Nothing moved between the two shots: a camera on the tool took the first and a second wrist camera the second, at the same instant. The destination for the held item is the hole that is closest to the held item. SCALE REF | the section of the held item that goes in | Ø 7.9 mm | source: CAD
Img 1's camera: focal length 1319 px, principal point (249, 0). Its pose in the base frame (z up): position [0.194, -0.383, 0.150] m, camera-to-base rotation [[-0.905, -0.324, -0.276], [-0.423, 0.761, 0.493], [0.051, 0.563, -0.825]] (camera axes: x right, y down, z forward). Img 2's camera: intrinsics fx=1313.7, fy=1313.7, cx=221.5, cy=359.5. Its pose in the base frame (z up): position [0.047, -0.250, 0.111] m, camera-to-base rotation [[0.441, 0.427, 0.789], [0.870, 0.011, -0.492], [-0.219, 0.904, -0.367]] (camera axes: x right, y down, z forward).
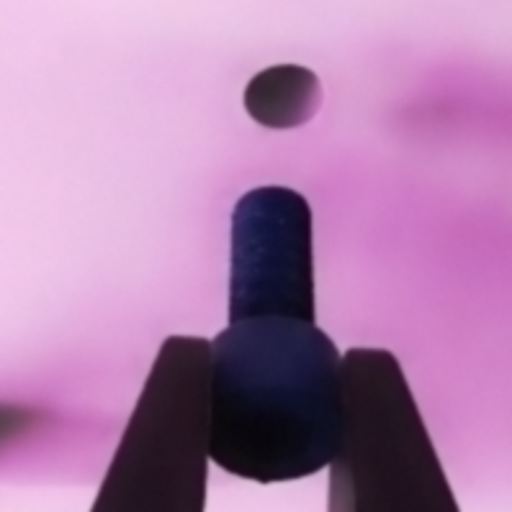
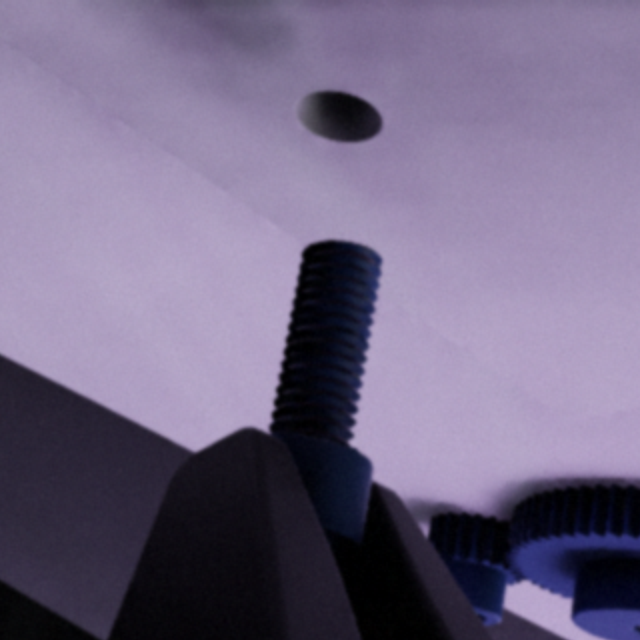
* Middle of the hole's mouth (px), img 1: (285, 97)
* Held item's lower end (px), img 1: (271, 212)
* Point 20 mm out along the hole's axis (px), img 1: (300, 225)
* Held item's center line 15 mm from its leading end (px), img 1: (271, 322)
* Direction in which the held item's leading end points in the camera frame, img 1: [0.01, -0.53, 0.84]
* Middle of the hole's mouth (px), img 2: (338, 118)
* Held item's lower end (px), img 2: (342, 257)
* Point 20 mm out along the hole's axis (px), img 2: (299, 292)
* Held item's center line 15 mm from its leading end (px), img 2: (316, 402)
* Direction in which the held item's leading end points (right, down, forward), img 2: [0.19, -0.93, 0.31]
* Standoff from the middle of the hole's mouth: 15.5 mm
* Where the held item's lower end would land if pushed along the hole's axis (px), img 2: (371, 123)
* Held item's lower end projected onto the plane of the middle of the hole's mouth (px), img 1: (262, 114)
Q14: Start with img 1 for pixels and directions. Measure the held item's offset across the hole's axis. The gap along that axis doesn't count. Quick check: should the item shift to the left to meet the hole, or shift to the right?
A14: It should shift to the right.
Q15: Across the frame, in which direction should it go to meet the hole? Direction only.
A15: right
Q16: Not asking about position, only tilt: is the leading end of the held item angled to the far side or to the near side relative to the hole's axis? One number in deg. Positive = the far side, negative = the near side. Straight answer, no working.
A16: +2
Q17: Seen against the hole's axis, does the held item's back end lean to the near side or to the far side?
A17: Near side
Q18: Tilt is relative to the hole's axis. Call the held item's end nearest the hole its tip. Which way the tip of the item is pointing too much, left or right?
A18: It points too much to the right.
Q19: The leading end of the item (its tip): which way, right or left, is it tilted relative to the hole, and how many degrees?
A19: Right, 3°
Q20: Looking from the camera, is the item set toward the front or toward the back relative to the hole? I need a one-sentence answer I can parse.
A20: It is set toward the back.
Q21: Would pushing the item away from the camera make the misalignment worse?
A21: Yes
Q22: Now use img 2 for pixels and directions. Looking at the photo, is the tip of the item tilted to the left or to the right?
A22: To the left.
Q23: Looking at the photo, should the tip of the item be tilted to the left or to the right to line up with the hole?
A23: To the right.
